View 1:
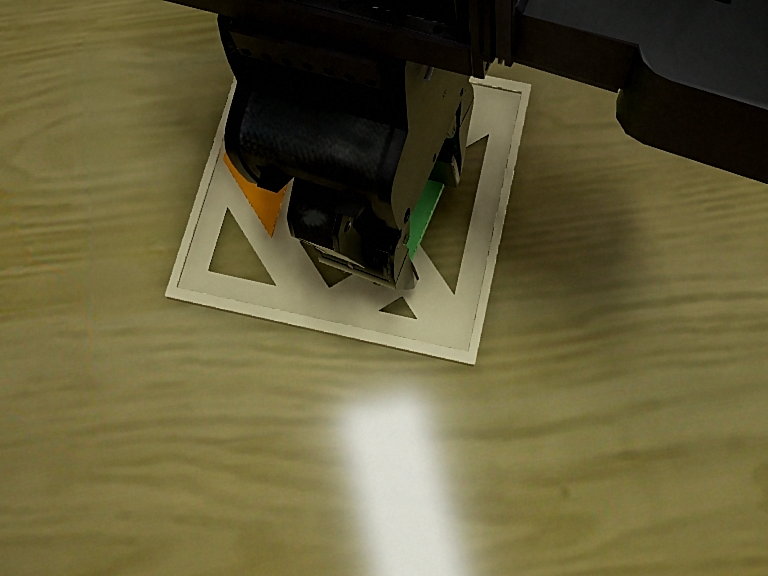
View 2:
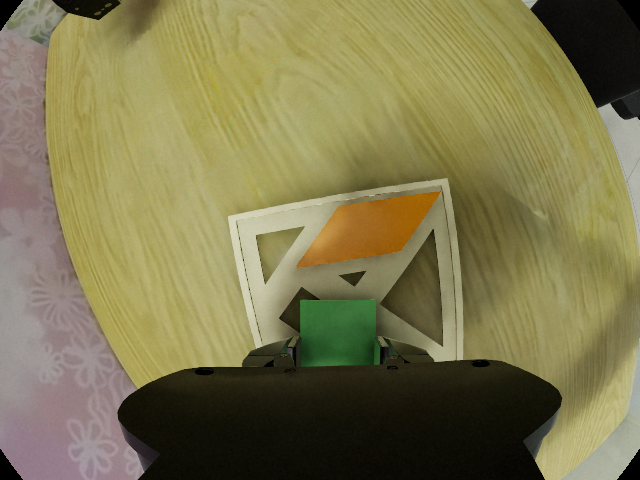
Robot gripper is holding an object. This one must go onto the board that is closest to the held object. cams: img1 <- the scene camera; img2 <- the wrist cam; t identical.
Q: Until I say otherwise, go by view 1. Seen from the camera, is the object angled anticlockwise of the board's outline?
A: No
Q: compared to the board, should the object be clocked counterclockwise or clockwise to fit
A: counterclockwise
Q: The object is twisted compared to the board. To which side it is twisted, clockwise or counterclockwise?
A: Clockwise
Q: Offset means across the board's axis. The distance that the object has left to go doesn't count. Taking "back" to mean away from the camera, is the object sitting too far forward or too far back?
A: too far forward
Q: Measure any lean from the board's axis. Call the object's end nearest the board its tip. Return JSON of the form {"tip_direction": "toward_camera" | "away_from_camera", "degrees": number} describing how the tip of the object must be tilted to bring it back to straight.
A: {"tip_direction": "away_from_camera", "degrees": 6}
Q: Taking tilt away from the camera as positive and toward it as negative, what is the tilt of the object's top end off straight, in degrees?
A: +6°
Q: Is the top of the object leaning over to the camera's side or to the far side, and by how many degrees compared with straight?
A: To the far side, 6 degrees.
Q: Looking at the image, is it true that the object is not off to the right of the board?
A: No
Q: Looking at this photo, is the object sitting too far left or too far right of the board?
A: It's sitting too far right.
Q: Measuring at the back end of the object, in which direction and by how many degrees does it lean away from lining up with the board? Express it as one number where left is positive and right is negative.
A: +10°
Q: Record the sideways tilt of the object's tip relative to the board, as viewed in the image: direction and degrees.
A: Right, 10°
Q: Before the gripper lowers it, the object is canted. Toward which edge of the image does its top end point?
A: Left
